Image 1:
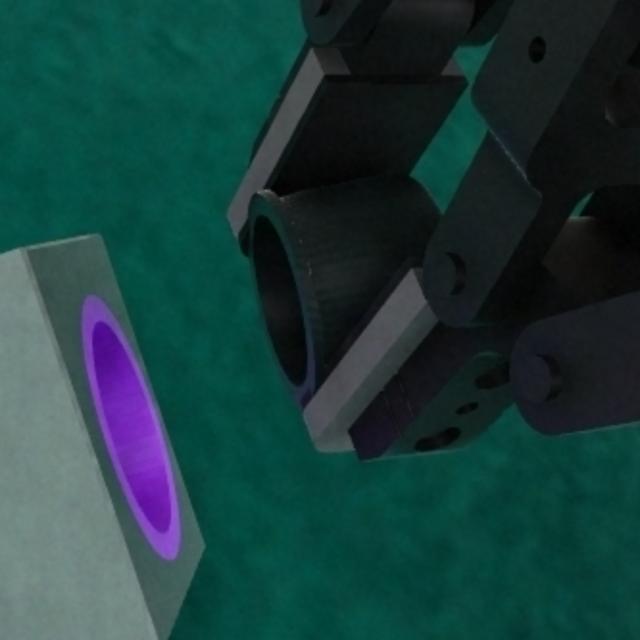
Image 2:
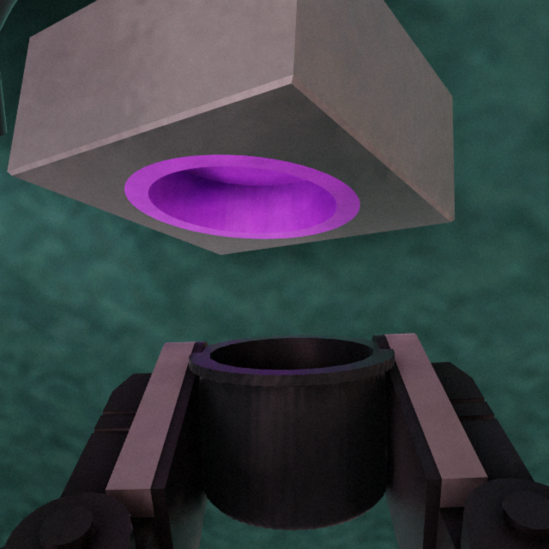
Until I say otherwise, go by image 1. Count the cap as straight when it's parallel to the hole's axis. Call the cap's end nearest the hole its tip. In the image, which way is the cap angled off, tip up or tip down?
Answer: Tip up
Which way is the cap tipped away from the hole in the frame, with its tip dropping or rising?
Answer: rising
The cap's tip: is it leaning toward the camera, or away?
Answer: toward
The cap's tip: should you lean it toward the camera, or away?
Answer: away
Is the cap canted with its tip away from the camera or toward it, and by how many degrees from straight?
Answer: Tip toward the camera, 17°
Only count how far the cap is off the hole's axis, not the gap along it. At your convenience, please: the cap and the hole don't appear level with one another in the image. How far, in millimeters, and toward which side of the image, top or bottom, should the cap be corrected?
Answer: Toward the bottom, 11.0 mm
